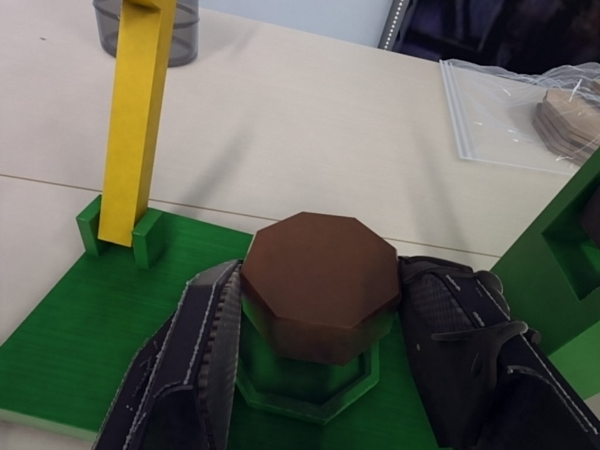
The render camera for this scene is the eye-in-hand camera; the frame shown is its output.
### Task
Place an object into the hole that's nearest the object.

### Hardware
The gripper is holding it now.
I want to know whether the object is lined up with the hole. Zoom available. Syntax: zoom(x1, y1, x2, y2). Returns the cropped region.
zoom(160, 160, 450, 450)
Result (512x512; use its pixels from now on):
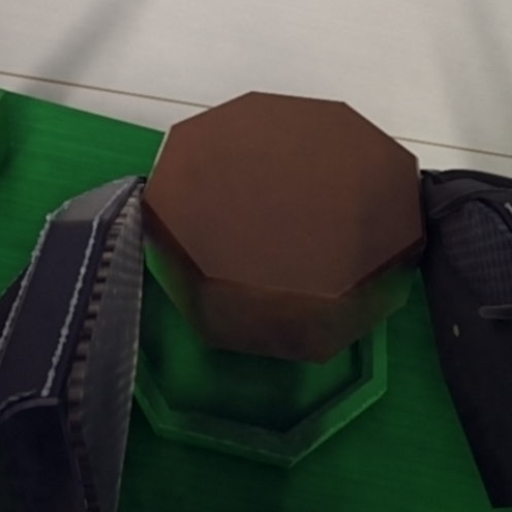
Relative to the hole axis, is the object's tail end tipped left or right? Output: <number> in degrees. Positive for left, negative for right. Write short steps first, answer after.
Lower end at x=279, y=245
10 mm back along its center line: x=282, y=208
If it were straight, that would be at x=293, y=211
The difference has a component of 10.5 px left
At about 5.9 px/mm, that's 10.5 / 5.9 = 1.8 mm
Its tail end leans asin(1.8 / 10) = 10° that way, so its lower end points right
Final answer: 10
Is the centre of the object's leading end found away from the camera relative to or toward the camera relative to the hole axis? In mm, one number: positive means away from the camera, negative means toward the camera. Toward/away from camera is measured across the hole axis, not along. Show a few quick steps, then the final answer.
Lower end at x=279, y=245, hole at x=252, y=297
Gap along the axis ≈ 14.2 mm
Pushed straight in, it lands at x=261, y=287
Its miss has a component of 12.9 px away from the camera
Scale that way ≈ 4.41 px/mm
Offset = 12.9 / 4.41 = 2.9 mm
Final answer: 2.9
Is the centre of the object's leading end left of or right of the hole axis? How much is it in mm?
Right, 1.1 mm
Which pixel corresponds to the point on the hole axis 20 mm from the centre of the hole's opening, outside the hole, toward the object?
x=276, y=235
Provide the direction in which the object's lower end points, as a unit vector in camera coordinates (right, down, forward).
[-0.03, 0.77, 0.64]
